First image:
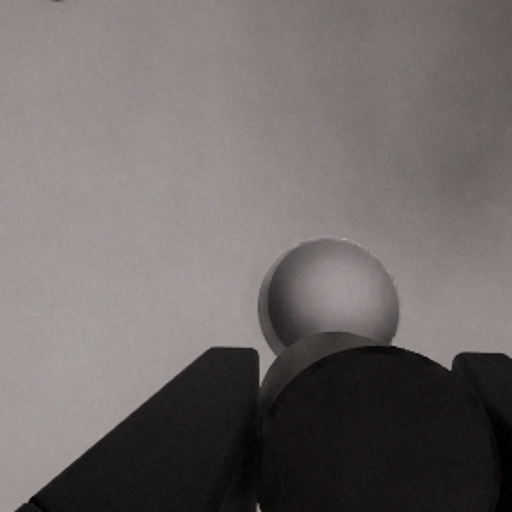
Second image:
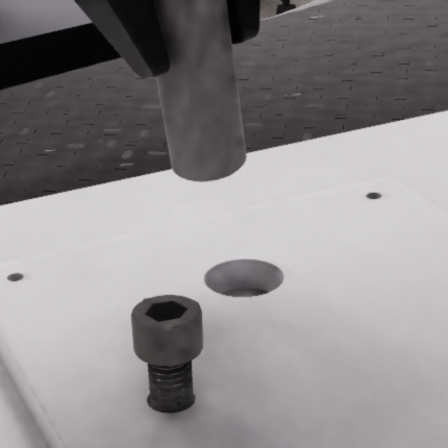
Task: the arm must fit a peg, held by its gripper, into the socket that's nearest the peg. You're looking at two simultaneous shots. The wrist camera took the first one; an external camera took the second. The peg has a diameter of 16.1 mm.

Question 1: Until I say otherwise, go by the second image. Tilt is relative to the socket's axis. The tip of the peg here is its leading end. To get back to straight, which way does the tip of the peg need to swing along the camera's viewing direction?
Toward the camera
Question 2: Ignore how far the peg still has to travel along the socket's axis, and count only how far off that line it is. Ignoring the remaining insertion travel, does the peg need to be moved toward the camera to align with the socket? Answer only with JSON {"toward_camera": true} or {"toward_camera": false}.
{"toward_camera": true}
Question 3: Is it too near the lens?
No
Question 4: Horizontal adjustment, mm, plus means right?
6.6 mm
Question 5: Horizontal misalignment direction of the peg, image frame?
left
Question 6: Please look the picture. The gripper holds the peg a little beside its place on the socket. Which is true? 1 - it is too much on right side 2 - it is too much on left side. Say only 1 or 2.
2
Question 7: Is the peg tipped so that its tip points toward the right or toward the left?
Its tip points toward the right.
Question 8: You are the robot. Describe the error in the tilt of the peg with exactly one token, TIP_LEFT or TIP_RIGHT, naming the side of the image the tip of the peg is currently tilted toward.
TIP_RIGHT
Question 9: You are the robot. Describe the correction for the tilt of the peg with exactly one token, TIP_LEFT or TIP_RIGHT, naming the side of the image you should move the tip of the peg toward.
TIP_LEFT
